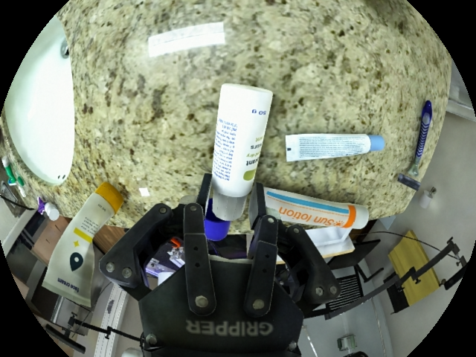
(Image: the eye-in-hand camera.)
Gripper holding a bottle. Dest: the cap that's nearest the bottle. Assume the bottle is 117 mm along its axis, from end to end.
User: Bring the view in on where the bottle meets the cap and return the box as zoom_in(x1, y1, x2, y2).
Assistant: zoom_in(120, 90, 290, 260)
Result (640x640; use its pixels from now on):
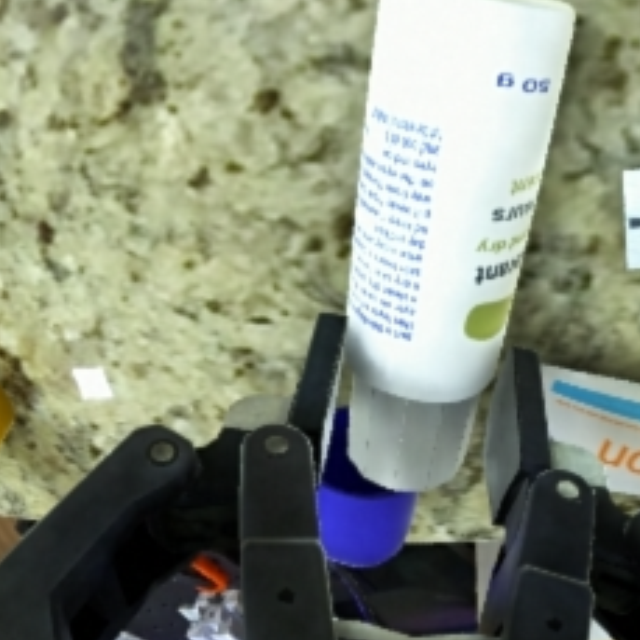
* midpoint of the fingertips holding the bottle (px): (420, 360)
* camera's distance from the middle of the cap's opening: 18.3 cm
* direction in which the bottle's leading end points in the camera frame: [-0.15, 0.80, 0.58]
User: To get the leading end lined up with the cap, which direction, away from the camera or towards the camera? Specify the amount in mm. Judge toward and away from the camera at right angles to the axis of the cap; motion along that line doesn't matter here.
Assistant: 3.7 mm away
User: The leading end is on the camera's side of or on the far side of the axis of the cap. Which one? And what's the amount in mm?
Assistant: 3.7 mm to the camera's side
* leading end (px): (405, 446)
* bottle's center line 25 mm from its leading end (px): (417, 377)
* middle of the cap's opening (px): (363, 449)
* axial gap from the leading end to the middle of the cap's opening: 7.2 mm
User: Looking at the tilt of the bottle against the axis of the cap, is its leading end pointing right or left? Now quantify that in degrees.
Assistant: 1° right
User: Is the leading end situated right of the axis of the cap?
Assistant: yes
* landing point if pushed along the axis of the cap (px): (402, 464)
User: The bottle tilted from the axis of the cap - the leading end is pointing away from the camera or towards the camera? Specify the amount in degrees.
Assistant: 1° away
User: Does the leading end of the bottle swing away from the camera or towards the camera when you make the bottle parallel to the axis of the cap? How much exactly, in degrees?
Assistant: 1° towards
